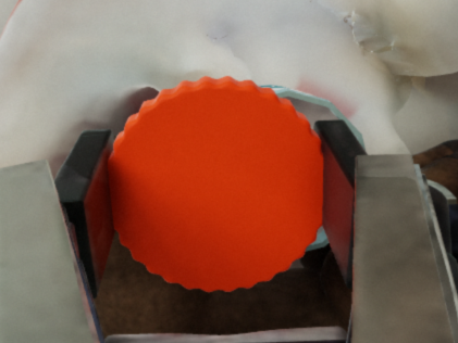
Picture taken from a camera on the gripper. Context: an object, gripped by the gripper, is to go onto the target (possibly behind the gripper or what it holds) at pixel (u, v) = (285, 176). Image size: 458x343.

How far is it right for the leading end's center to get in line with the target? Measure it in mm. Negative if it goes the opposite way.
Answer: 16.8
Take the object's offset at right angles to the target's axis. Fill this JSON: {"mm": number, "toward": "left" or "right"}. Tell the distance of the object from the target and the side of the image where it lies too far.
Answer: {"mm": 16.8, "toward": "left"}
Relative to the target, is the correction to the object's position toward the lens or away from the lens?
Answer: Away from the lens
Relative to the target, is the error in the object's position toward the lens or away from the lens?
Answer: Toward the lens
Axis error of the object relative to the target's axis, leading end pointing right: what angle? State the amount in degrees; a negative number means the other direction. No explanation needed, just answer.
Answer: 1.5
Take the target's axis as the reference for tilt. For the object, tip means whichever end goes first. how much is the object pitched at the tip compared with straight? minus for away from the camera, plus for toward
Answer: +5.5°
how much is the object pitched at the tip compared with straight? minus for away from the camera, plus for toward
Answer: +5.5°
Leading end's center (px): (217, 181)
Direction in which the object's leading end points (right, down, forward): [-0.02, -0.30, 0.95]
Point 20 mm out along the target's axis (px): (296, 199)
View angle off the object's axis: 22.0 degrees
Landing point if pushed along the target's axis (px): (216, 165)
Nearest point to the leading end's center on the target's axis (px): (294, 194)
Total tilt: 5.7 degrees
